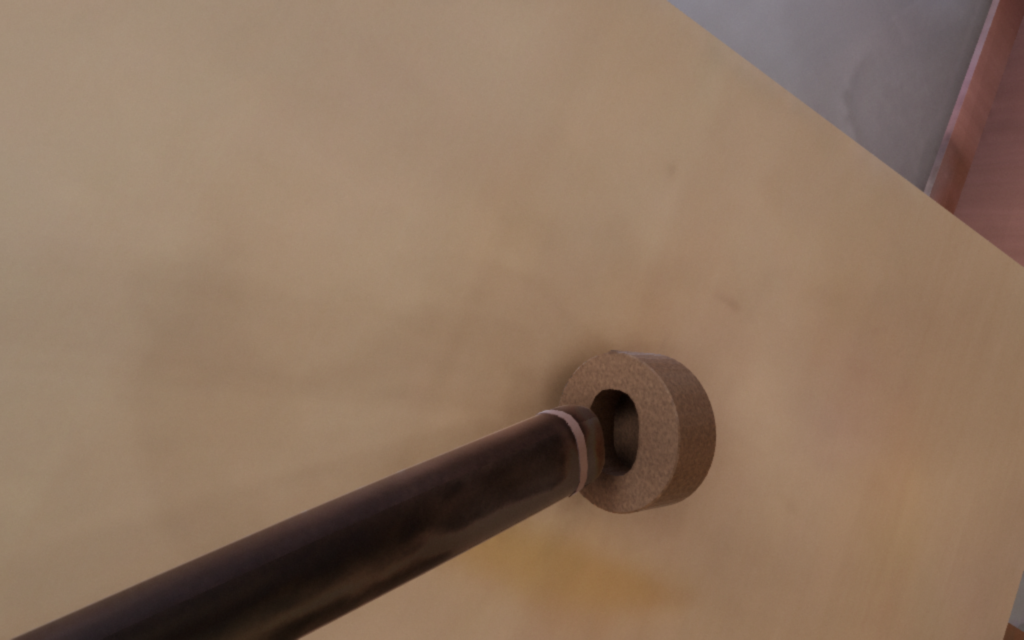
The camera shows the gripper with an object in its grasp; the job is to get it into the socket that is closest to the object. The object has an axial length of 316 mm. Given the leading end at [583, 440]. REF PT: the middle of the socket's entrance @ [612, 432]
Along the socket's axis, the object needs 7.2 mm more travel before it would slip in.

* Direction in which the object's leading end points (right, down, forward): [0.65, -0.16, 0.74]
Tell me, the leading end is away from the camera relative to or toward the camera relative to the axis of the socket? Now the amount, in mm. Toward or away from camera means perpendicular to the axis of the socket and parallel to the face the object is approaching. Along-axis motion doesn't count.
Away, 9 mm
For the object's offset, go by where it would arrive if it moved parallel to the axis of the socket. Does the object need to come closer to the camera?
Yes.
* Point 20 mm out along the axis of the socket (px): [577, 435]
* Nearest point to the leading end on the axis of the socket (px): [600, 433]
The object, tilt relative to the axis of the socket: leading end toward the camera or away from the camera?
Away
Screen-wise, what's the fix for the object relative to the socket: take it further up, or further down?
Take it further up on the screen.
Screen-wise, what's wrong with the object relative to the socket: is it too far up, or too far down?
It's too far down on the screen.
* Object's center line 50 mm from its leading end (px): [497, 482]
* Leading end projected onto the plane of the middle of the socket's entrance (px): [596, 439]
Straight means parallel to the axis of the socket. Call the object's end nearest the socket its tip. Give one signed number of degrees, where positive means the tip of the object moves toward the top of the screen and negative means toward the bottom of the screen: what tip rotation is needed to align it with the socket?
-13
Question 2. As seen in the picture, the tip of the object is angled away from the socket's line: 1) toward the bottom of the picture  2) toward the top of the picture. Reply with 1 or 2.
2
